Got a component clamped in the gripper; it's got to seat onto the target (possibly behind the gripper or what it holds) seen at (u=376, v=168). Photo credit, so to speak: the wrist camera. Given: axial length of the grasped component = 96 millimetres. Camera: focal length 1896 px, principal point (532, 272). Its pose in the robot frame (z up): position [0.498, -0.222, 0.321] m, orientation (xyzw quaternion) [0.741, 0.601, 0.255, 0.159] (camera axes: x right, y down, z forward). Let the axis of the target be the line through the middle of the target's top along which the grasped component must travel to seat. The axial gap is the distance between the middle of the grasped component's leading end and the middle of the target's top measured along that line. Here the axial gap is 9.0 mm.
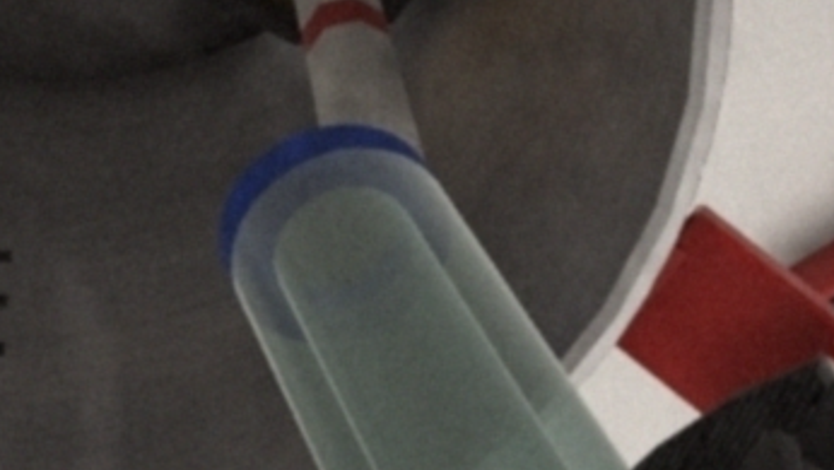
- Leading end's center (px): (329, 223)
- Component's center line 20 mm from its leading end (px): (379, 311)
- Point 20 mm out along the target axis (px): (397, 251)
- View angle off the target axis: 31 degrees
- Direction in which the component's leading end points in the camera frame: [-0.37, -0.53, 0.76]
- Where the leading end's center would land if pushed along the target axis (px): (322, 186)
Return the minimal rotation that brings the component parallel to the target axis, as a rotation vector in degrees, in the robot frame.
[11, -3, 0]
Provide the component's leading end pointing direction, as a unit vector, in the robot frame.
[-0.05, -0.19, -0.98]
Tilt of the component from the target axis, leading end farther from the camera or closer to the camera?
Closer
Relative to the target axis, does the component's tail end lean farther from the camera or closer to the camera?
Farther
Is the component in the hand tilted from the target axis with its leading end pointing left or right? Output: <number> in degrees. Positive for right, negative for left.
-11
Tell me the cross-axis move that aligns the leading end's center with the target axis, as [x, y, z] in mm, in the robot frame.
[-0.8, 7.3, 0.0]
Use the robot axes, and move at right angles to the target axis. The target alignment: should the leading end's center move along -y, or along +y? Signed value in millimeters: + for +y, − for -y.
7.3
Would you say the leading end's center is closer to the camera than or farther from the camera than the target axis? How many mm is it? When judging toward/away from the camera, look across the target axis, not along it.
1.0 mm farther
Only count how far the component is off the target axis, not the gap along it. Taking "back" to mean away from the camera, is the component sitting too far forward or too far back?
too far back
